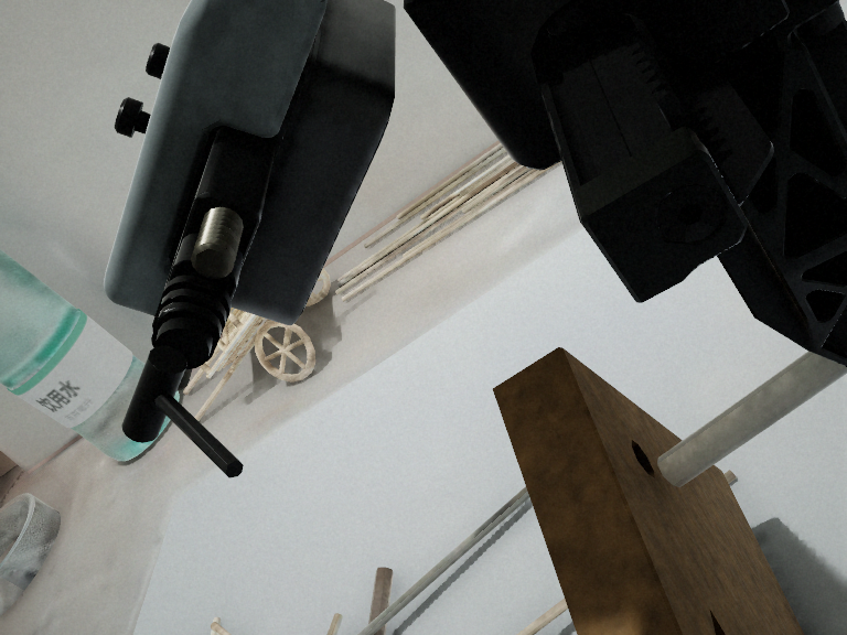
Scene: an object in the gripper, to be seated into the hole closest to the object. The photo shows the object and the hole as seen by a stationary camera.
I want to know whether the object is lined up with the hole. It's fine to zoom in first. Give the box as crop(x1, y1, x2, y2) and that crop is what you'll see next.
crop(577, 320, 847, 590)
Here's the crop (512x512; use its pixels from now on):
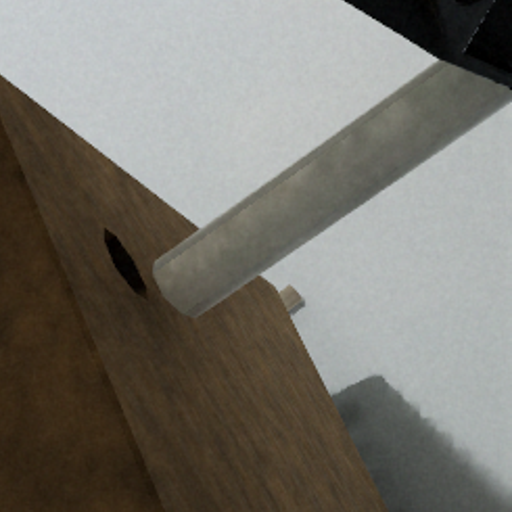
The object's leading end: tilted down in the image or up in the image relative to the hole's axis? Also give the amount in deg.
6° down
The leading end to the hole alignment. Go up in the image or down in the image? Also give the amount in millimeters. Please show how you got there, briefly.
Leading end at [174, 290], hole at [125, 263]
Gap along the axis ≈ 2.8 mm
Pushed straight in, it lands at [151, 302]
Its miss has a component of 46.5 px down in the image
Scale that way ≈ 9.66 px/mm
Offset = 46.5 / 9.66 = 4.8 mm
Answer: 4.8 mm up
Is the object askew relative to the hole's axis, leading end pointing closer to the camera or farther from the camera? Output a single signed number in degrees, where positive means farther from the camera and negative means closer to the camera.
9
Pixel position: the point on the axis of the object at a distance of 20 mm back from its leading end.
[325, 183]
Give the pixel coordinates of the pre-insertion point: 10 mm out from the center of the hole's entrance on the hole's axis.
[206, 218]
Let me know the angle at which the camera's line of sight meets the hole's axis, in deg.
76
